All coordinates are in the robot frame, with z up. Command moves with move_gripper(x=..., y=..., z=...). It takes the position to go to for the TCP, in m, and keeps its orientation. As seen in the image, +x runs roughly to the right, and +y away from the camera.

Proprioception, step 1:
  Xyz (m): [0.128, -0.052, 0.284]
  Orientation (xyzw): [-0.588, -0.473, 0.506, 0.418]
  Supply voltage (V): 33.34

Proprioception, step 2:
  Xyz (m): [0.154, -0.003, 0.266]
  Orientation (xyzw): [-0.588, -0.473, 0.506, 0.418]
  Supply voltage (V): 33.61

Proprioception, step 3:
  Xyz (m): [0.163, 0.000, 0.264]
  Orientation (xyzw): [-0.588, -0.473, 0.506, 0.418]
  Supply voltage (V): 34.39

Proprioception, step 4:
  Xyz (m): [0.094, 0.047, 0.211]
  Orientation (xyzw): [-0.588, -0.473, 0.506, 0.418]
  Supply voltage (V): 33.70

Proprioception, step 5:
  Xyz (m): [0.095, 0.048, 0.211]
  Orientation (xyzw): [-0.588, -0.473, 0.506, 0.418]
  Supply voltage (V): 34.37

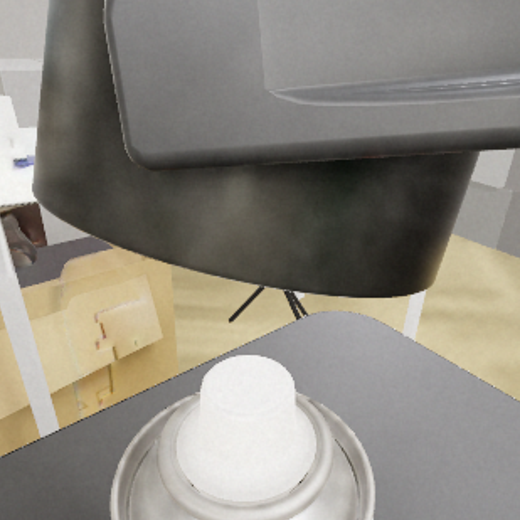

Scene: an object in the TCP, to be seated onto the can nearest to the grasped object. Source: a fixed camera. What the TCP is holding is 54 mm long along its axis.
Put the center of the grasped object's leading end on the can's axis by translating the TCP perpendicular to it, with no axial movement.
move_gripper(x=0.096, y=0.049, z=0.211)

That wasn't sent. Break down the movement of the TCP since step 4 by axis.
[0.001, 0.001, 0.000]
